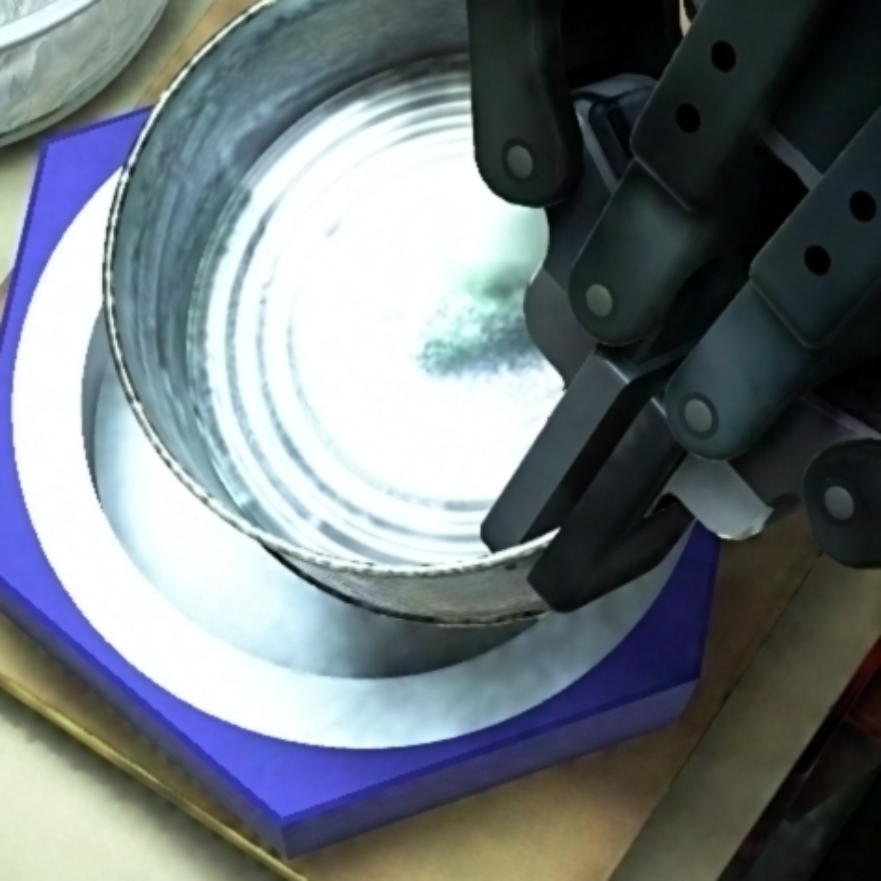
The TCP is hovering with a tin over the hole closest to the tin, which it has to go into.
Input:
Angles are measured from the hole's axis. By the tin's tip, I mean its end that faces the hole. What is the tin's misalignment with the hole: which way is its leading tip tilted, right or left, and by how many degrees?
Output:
Right, 12.7 degrees

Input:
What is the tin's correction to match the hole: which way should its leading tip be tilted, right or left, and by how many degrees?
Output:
Left, 12.7 degrees

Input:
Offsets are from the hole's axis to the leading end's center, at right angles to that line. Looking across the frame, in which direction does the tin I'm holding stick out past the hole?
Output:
To the right.
